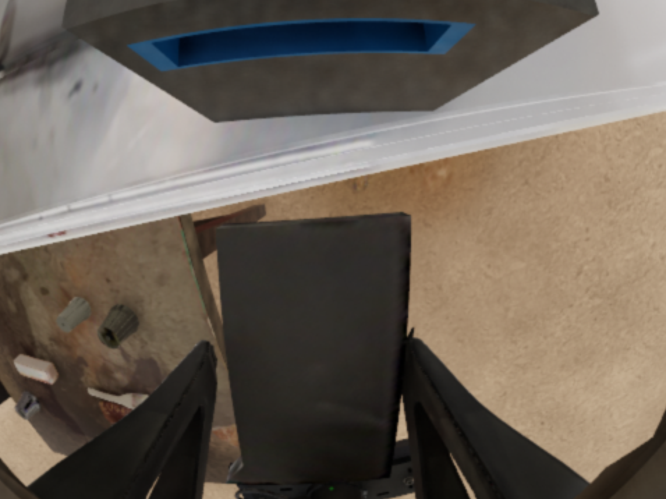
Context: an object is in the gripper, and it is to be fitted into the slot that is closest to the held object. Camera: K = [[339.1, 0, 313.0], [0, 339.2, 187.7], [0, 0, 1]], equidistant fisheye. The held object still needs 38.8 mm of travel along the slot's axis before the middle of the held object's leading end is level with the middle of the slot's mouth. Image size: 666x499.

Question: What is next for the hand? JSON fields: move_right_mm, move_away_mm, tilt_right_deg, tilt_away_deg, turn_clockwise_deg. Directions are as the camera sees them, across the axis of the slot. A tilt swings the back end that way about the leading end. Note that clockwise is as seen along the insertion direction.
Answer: {"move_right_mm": -0.1, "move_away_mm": -27.9, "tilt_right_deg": 0, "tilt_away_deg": -1, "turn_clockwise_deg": 0}
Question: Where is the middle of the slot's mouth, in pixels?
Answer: (301, 39)
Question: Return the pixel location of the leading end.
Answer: (313, 220)
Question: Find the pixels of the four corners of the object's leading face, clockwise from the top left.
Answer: (215, 228), (224, 223), (401, 211), (411, 215)
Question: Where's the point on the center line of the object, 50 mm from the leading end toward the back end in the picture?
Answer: (324, 378)
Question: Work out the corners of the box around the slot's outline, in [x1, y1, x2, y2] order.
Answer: [150, 24, 452, 66]
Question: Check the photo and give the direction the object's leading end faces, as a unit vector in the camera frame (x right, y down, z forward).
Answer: [-0.07, -1.00, -0.03]
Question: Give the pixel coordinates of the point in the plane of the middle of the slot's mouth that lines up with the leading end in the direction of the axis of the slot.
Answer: (304, 80)
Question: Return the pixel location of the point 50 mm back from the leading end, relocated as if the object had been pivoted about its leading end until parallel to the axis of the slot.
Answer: (323, 380)
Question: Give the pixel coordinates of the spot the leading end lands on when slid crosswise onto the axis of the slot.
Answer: (313, 236)
